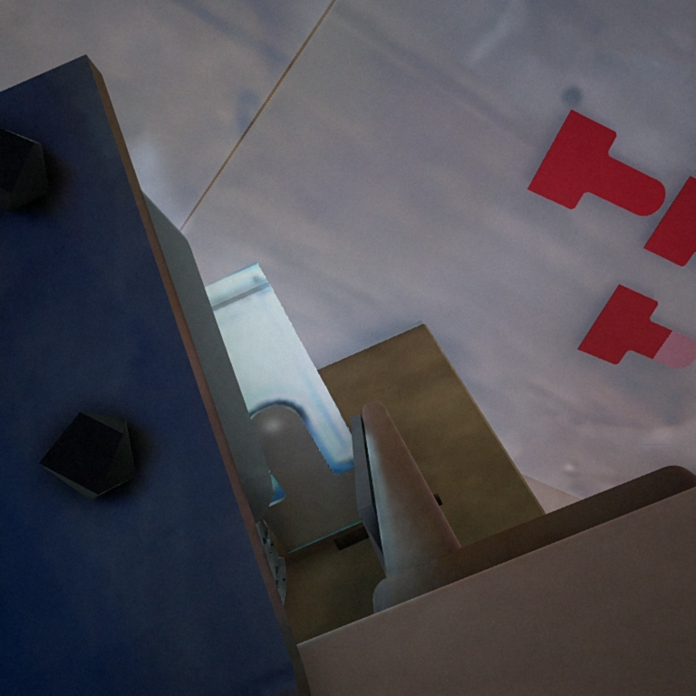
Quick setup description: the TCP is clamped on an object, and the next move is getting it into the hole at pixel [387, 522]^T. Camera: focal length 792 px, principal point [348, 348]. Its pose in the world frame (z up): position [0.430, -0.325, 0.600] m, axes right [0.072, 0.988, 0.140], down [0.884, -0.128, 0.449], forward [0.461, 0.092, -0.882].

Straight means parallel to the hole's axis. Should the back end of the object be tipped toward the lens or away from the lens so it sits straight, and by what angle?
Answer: Away from the lens, 13°
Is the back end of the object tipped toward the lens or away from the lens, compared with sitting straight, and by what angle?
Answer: Toward the lens, 13°
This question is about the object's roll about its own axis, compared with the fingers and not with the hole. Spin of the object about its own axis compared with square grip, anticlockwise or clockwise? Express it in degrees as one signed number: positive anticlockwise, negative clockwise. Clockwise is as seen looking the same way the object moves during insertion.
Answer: +1
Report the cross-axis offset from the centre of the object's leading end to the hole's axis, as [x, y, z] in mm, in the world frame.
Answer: [-2.9, 8.7, 0.2]
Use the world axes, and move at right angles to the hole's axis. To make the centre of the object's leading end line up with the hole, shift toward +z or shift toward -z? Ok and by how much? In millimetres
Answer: 0.2 mm +z
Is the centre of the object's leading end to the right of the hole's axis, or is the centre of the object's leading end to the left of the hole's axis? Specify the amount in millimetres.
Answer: 9.0 mm left
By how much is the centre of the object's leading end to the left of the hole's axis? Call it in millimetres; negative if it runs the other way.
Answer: +9.0
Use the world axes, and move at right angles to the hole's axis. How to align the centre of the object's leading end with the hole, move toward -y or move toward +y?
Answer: +y
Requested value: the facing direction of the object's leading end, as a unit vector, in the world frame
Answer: [0.93, 0.30, -0.22]
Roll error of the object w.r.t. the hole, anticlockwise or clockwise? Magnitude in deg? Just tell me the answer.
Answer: 1° clockwise
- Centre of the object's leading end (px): [339, 528]
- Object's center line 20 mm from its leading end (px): [302, 470]
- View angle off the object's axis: 39°
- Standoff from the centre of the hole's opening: 3.0 mm
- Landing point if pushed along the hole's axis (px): [345, 539]
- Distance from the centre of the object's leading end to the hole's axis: 9.1 mm
